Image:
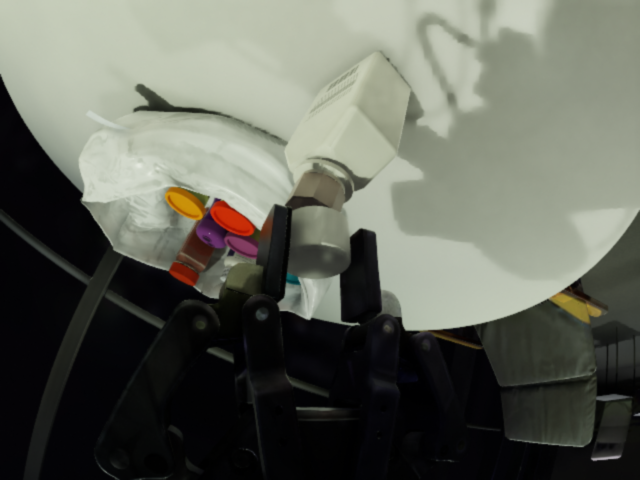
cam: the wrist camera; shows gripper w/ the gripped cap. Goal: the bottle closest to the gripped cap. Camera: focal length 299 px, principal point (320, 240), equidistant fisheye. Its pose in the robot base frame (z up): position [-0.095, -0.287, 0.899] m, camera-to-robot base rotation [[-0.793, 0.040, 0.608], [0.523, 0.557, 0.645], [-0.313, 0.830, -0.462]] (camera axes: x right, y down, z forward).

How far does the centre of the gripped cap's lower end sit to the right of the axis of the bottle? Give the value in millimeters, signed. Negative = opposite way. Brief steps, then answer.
Leading end at (314, 228), bottle at (310, 213)
Gap along the axis ≈ 6.3 mm
Pushed straight on, it lands at (319, 216)
Its miss has a component of 9.4 px to the right
Scale that way ≈ 2.22 px/mm
Offset = 9.4 / 2.22 = 4.2 mm
So: +4.2

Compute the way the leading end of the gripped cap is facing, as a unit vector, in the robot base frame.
[0.31, -0.10, -0.94]

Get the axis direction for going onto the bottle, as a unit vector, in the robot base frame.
[0.00, 0.00, -1.00]

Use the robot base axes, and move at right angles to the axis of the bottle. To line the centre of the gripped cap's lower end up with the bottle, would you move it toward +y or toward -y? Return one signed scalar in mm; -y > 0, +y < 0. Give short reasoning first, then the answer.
Move to the right ≈ -4.2 mm, along [-0.69, 0.72, 0.00]
Move away from the viewer ≈ 0.4 mm, along [0.72, 0.69, 0.00]
y: -4.2 × 0.72 + 0.4 × 0.69 = -2.7 mm
So: +2.7

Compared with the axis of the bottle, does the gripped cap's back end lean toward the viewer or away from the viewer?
toward

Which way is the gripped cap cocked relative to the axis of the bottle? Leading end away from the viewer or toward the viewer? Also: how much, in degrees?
away, 9°

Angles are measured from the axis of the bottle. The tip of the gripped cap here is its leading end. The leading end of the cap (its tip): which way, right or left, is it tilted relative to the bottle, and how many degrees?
Left, 17°

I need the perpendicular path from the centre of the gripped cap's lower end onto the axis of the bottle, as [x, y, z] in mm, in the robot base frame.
[3.2, -2.8, 0.0]

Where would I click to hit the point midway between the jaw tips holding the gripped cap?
(317, 225)

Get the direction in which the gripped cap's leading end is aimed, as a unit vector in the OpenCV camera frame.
[-0.01, -0.83, 0.56]

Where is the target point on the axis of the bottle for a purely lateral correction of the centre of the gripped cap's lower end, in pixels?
(305, 224)

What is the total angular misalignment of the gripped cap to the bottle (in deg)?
19°
